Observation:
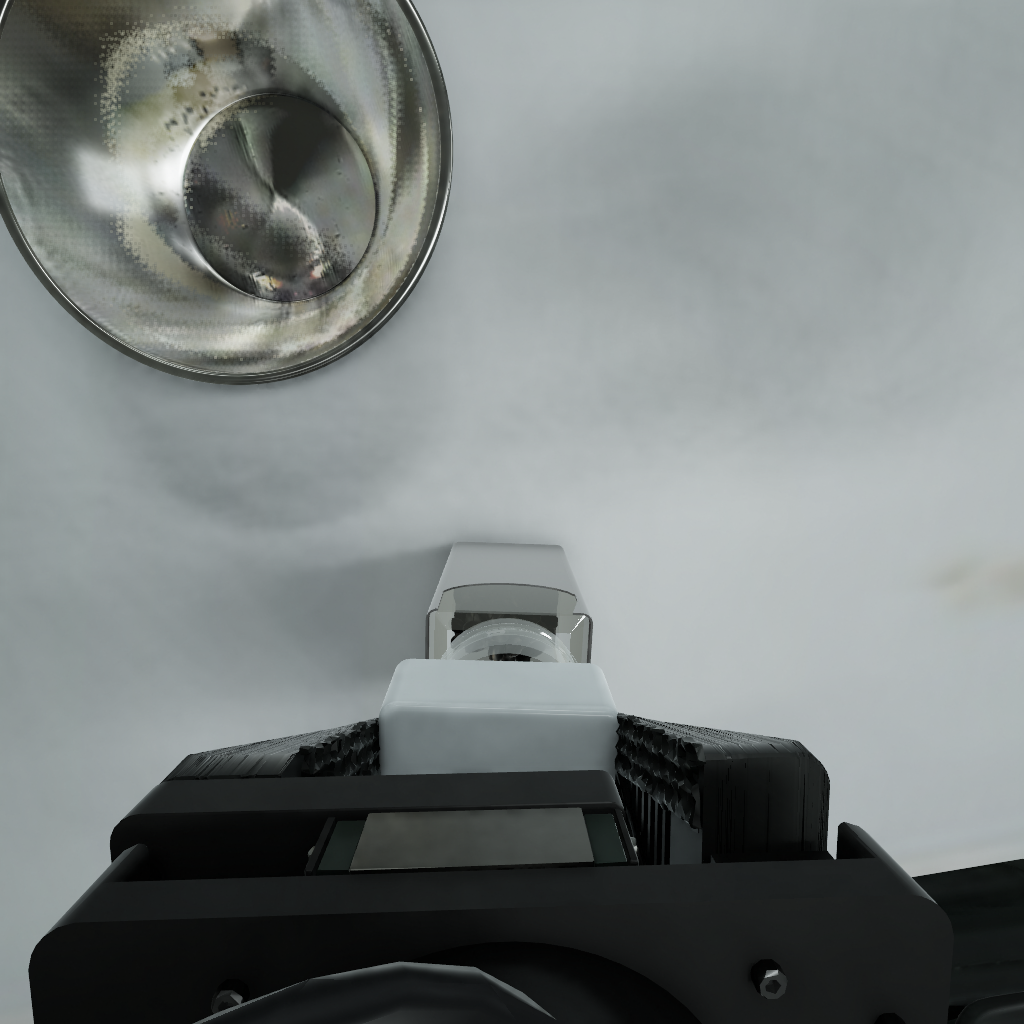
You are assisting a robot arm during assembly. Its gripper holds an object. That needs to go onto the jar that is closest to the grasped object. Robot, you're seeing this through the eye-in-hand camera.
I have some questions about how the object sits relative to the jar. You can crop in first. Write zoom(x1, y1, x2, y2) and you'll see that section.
zoom(340, 660, 640, 960)
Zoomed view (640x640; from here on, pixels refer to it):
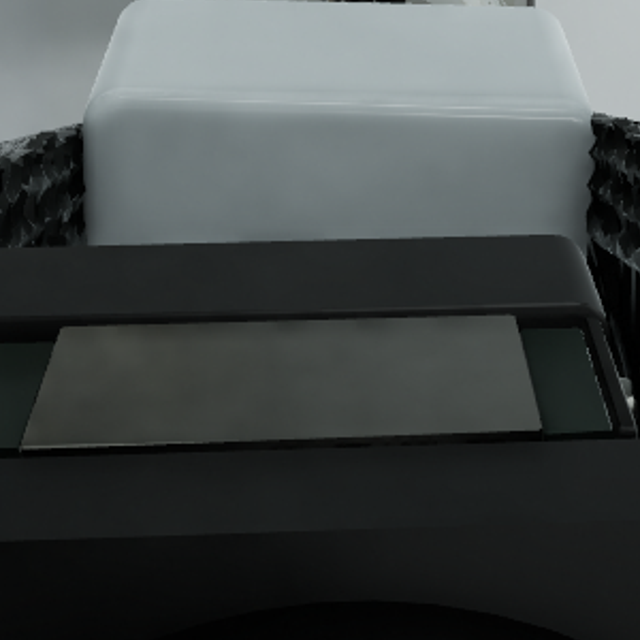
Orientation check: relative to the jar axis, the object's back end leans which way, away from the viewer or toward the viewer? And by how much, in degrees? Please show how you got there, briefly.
If it were straight, the object would be seen about 33° from end-on
It's seen about 35° from end-on
Its back end leans 35 - 33 = 2° away from the viewer, so its leading end points toward the viewer
Answer: away, 2°
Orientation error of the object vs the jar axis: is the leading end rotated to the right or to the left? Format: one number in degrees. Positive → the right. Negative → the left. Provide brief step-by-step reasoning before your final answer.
Leading end at [335, 200]
10 mm back along its center line: [335, 248]
If it were straight, that would be at [334, 246]
The difference has a component of 0.8 px to the right
At about 7.72 px/mm, that's 0.8 / 7.72 = 0.1 mm
Its back end leans asin(0.1 / 10) = 1° that way, so its leading end points to the left
Answer: -1
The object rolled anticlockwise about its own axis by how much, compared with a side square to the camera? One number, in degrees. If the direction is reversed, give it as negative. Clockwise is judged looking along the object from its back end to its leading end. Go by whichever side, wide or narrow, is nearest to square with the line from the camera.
-1
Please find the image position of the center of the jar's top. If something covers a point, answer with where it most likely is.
[356, 128]
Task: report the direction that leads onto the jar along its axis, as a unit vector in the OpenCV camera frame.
[-0.01, -0.18, 0.98]
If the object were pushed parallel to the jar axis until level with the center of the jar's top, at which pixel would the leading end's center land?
[337, 132]
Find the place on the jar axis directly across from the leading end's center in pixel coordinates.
[356, 195]
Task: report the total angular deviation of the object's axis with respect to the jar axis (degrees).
2°
